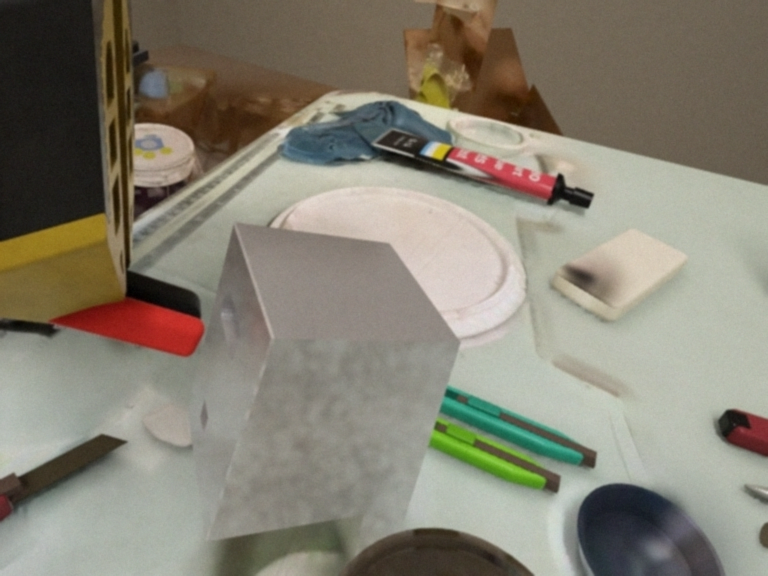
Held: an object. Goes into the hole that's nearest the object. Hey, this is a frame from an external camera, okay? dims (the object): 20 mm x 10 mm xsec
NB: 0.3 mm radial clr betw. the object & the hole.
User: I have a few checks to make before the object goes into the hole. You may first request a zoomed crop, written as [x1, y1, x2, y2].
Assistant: [80, 240, 250, 410]
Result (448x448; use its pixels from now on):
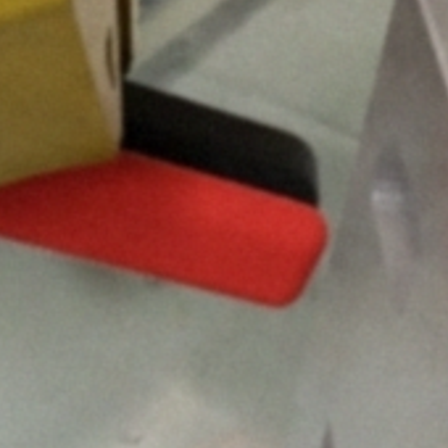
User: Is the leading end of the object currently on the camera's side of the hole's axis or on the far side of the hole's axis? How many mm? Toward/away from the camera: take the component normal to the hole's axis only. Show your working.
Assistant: Leading end at (313, 224), hole at (394, 216)
Gap along the axis ≈ 8.3 mm
Pushed straight in, it lands at (400, 227)
Its miss has a component of 6.9 px towards the camera
Scale that way ≈ 2.61 px/mm
Offset = 6.9 / 2.61 = 2.6 mm
Answer: 2.6 mm to the camera's side
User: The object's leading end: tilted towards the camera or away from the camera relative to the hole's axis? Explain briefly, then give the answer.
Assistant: If it were straight, the object would be seen about 79° from end-on
It's seen about 77° from end-on
Its back end leans 79 - 77 = 2° towards the camera, so its leading end points away from the camera
Answer: away
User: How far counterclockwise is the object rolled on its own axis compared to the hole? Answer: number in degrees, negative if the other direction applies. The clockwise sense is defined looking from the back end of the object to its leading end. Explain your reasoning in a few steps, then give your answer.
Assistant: Across its leading end, its midline runs from (293, 264) to (333, 184)
Matched to the hole, that would run from (293, 260) to (333, 187)
So it's rolled about 6° counterclockwise
Answer: 6
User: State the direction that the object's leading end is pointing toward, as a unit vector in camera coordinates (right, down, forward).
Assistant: [0.80, 0.32, 0.50]
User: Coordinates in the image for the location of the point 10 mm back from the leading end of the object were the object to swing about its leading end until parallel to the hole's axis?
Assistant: (200, 221)
